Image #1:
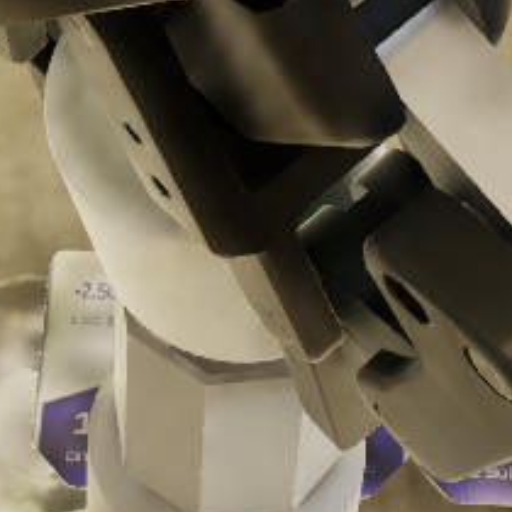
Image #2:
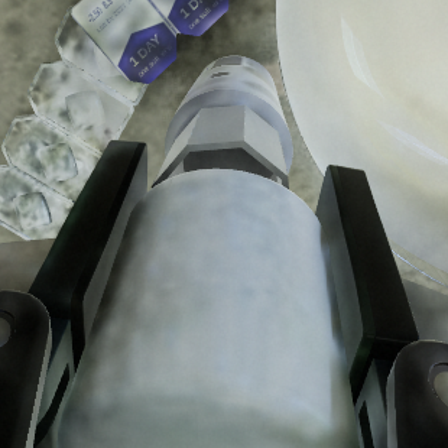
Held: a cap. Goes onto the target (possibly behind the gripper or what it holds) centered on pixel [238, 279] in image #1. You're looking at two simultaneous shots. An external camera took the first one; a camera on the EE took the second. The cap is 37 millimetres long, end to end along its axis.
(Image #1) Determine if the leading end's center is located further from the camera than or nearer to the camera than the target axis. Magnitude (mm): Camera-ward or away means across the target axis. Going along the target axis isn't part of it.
Nearer, 1 mm

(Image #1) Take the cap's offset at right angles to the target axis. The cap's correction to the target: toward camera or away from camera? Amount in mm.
Away from camera, 1 mm.

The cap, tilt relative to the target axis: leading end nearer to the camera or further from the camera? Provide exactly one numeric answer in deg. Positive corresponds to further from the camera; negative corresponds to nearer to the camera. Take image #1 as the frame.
10

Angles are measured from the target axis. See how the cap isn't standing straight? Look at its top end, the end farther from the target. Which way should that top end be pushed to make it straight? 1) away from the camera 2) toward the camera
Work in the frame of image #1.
1

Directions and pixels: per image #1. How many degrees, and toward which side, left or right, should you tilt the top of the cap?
11 degrees, right
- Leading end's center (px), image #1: (250, 225)
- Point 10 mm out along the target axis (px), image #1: (241, 231)
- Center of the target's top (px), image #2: (221, 207)
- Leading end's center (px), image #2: (226, 243)
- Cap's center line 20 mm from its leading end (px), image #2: (214, 346)
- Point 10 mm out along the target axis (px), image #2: (218, 231)
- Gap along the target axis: 13 mm
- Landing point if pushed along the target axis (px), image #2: (229, 210)
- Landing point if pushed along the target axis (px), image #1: (245, 289)

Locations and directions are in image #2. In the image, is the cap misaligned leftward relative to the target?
No

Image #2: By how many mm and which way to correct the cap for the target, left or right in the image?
2 mm left
